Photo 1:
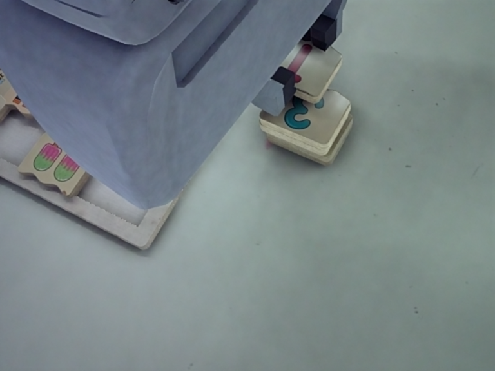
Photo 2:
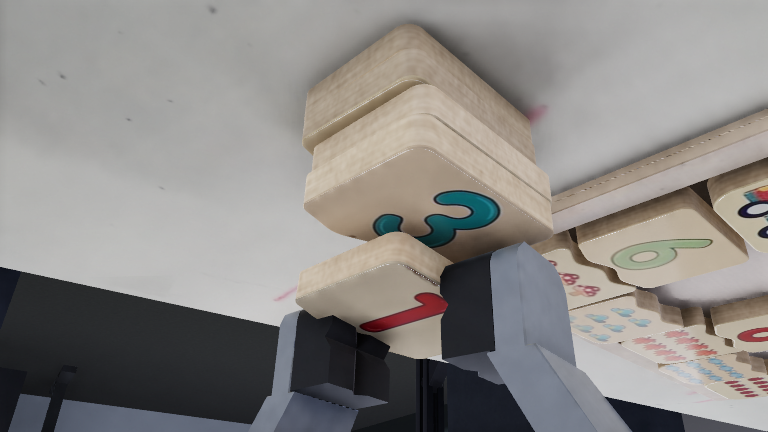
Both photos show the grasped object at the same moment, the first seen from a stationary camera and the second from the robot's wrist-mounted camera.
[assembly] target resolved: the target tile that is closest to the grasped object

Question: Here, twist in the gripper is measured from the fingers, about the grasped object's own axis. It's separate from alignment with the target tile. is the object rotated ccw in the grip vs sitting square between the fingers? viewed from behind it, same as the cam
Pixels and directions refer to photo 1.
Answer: yes

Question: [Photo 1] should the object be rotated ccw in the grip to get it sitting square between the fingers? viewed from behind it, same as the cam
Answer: no

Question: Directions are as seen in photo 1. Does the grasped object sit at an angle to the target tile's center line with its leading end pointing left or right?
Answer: left

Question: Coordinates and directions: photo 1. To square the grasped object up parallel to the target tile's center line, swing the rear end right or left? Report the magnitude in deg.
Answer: 3 degrees left

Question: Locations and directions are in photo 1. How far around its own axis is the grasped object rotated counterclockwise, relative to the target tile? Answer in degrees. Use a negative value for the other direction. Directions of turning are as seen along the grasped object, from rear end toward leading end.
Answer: -1

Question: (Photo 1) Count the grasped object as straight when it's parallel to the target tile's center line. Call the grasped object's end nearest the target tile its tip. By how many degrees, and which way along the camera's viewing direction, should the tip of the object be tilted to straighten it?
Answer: 3° toward the camera

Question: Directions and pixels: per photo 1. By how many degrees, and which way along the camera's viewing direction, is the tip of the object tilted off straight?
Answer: 3° away from the camera

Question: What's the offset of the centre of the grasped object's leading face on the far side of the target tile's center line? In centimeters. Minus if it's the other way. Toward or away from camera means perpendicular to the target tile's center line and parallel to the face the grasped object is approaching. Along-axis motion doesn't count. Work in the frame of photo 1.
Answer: 2.03

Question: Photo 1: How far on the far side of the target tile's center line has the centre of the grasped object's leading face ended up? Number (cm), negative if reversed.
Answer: 2.03
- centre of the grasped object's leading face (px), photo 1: (297, 67)
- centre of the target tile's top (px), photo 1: (305, 107)
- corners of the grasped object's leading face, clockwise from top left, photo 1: (278, 31), (344, 59), (316, 105), (249, 75)
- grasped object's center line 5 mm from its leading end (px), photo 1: (297, 61)
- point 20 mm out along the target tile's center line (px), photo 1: (303, 81)
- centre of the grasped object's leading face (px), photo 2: (406, 291)
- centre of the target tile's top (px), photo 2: (428, 224)
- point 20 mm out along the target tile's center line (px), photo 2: (429, 342)
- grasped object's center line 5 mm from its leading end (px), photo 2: (405, 315)
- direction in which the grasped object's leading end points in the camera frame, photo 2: [0.07, -0.83, 0.55]
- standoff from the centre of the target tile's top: 0.36 cm
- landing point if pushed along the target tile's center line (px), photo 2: (406, 274)
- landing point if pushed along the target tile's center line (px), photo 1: (297, 72)

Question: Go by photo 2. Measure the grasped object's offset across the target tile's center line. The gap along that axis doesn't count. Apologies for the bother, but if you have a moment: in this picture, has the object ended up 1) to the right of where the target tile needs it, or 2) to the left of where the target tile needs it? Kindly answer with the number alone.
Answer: 2
